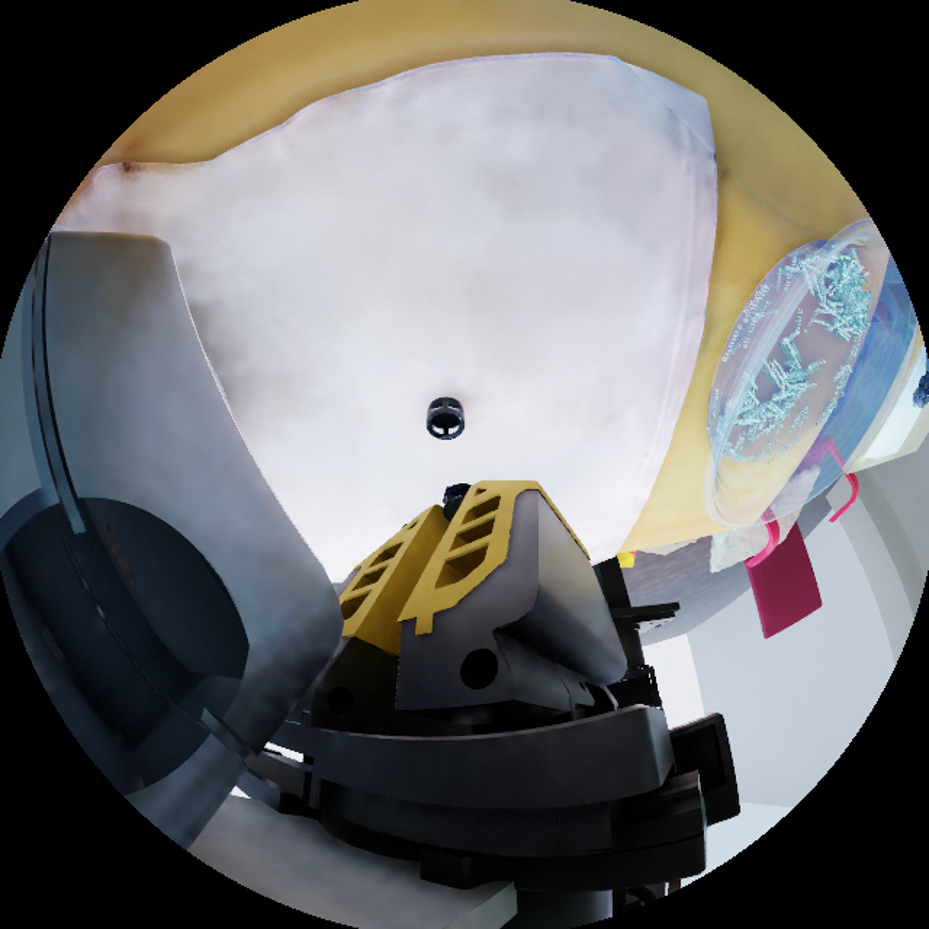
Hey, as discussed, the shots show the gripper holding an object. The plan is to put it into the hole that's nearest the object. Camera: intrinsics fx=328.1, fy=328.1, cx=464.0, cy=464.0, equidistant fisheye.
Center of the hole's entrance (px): [445, 426]
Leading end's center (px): [462, 496]
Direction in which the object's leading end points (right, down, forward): [0.00, -0.63, 0.78]
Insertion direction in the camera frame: [-0.02, -0.72, 0.69]
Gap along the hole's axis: 34 mm
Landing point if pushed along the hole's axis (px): [461, 432]
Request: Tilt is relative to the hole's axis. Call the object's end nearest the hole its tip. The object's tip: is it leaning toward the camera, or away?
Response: away
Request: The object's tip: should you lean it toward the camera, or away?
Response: toward
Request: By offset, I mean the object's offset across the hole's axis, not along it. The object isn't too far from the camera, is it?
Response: Yes, it is.
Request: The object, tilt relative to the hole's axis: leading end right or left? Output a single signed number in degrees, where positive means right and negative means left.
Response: +2
